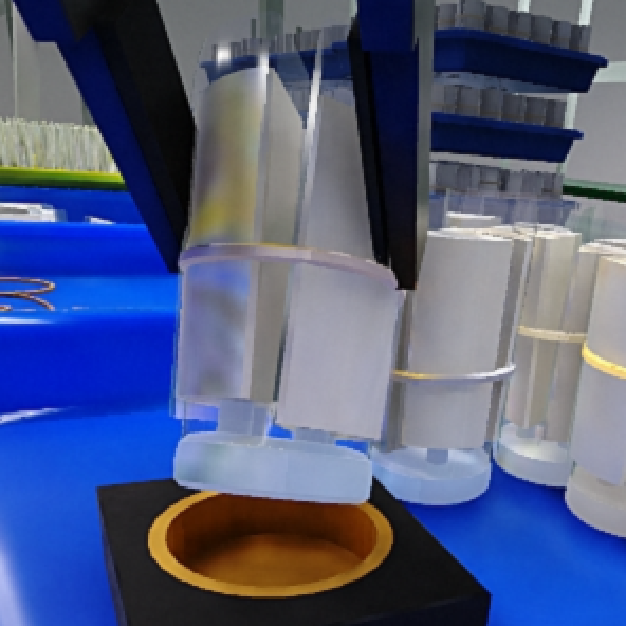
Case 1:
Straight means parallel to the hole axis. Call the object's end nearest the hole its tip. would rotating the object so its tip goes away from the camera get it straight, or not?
yes

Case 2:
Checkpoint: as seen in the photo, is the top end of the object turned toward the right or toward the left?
right

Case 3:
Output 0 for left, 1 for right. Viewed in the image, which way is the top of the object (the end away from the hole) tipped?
1

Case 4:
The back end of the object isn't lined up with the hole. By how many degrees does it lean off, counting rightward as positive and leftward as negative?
+5.9°
